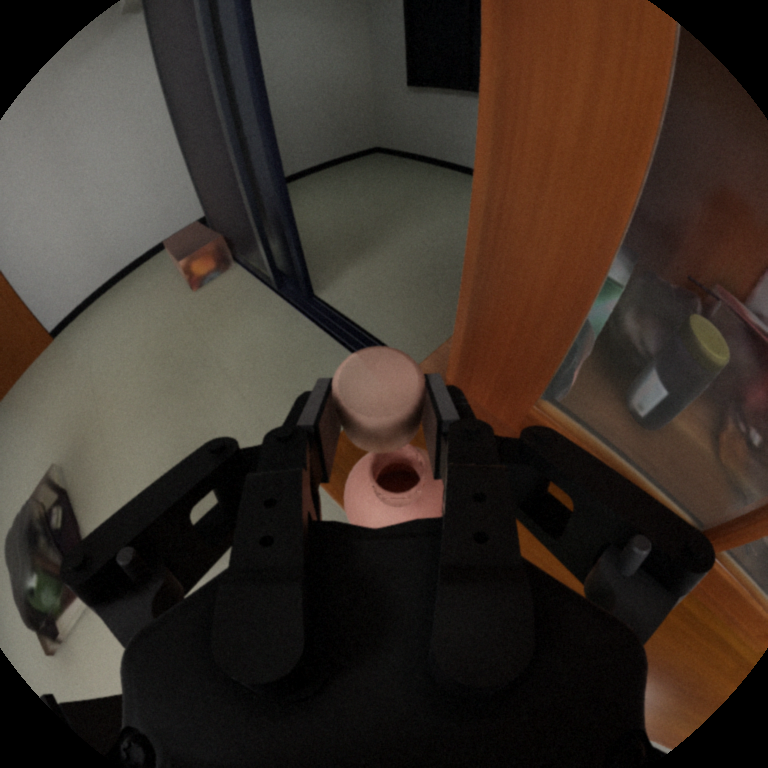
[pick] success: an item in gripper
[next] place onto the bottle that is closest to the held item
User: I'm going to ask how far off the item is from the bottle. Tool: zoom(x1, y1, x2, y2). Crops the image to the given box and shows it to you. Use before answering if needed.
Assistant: zoom(310, 370, 500, 560)
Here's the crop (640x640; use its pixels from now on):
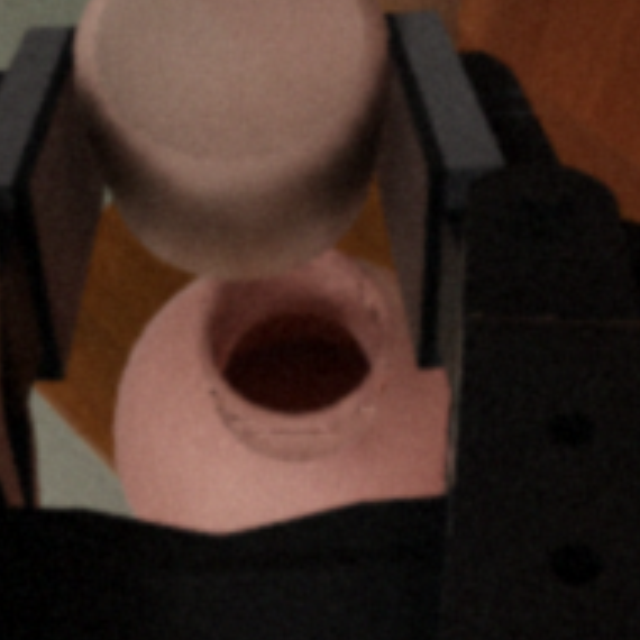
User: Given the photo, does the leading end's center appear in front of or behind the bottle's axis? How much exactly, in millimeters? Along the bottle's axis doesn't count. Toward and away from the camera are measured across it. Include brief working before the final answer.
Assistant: Leading end at [239, 152], bottle at [294, 331]
Gap along the axis ≈ 36.3 mm
Pushed straight on, it lands at [254, 265]
Its miss has a component of 69.4 px away from the viewer
Scale that way ≈ 6.11 px/mm
Offset = 69.4 / 6.11 = 11.4 mm
So: 11.4 mm behind
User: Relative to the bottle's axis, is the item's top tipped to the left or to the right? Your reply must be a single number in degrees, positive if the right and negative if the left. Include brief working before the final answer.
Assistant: Leading end at [239, 152]
20 mm back along its center line: [232, 73]
If it were straight, that would be at [228, 64]
The difference has a component of 3.8 px to the right
At about 9.23 px/mm, that's 3.8 / 9.23 = 0.4 mm
Its top leans asin(0.4 / 20) = 1° that way, so its leading end points to the left
So: +1
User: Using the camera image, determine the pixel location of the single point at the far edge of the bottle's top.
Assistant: [285, 240]
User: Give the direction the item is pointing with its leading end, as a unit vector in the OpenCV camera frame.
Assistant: [0.03, 0.51, 0.86]
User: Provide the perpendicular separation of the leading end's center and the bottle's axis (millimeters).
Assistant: 12.5
